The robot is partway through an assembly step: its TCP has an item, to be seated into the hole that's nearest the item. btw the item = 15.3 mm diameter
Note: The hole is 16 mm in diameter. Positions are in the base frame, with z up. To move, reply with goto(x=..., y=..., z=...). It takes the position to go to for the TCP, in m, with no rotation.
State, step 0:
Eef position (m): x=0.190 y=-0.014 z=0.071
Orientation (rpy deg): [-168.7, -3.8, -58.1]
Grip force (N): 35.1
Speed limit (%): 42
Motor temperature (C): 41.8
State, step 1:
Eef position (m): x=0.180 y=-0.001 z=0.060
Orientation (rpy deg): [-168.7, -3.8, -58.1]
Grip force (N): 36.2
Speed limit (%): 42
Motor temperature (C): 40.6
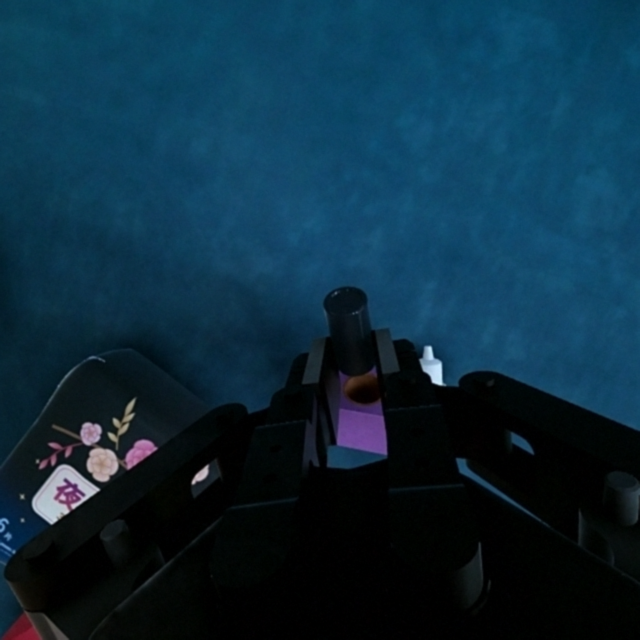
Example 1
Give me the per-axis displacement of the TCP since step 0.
x=-0.010 y=0.013 z=-0.011
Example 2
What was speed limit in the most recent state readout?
42%
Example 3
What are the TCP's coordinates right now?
x=0.180 y=-0.001 z=0.060
